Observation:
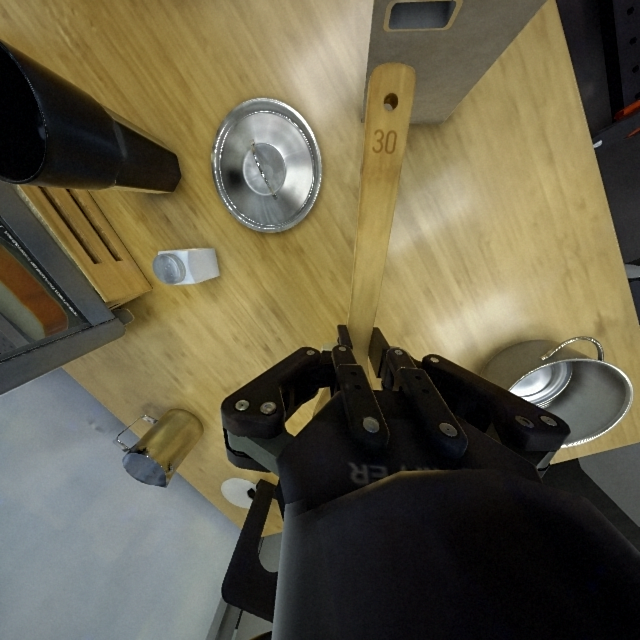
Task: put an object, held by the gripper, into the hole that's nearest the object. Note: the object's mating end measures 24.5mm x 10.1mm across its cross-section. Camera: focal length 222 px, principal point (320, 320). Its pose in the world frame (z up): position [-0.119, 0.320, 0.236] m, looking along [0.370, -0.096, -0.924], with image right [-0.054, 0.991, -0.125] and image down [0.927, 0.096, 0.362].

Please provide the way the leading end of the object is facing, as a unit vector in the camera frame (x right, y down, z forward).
[0.07, -0.94, -0.33]

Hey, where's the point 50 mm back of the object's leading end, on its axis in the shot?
(379, 175)

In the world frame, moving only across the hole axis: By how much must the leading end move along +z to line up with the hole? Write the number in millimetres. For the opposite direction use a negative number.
4

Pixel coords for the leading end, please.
(393, 66)

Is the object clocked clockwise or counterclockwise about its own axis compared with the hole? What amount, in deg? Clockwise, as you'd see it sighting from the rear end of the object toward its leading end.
clockwise, 7°

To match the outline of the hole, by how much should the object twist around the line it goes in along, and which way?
Anticlockwise, 7°.

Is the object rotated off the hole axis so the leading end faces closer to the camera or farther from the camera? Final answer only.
farther

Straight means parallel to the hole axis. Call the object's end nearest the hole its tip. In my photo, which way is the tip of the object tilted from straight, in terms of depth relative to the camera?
Away from the camera

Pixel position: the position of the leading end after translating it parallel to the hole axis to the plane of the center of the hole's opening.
(399, 23)

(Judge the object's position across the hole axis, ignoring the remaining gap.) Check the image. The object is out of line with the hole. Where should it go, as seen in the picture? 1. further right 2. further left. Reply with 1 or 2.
1

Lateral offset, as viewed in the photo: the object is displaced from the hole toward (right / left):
Left

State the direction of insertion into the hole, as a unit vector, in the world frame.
[-1.00, 0.00, 0.00]

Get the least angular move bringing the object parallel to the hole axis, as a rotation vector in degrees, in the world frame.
[0, 2, 0]

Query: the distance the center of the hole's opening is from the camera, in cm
19.0 cm

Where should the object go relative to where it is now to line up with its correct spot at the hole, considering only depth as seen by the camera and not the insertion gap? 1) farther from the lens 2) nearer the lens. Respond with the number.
2

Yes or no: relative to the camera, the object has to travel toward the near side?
Yes

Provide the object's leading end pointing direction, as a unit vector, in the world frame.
[-1.00, 0.01, -0.04]

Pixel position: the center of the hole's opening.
(420, 16)

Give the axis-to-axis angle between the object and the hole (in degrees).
2°
